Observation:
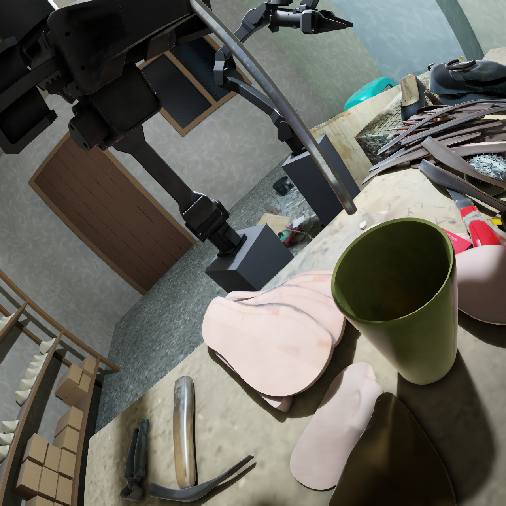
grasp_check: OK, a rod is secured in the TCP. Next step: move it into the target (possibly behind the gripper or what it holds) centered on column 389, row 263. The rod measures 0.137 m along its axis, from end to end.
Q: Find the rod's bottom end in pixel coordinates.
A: (352, 212)

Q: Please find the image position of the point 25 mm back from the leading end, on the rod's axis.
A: (330, 174)

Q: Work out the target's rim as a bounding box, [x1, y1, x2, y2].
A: [332, 219, 451, 320]

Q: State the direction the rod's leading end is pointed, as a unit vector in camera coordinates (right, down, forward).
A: [0.60, 0.67, 0.44]

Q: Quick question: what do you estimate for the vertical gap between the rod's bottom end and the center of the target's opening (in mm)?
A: 29

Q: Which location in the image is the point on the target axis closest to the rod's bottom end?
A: (369, 225)

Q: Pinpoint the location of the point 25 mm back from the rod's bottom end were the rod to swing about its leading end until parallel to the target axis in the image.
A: (329, 175)

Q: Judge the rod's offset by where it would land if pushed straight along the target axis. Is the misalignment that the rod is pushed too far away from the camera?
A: Yes

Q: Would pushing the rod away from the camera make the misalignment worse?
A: Yes

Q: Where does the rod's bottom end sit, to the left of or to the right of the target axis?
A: left

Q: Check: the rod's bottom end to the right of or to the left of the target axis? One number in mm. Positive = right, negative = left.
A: -4

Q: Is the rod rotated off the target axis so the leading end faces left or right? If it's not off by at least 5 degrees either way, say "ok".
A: ok
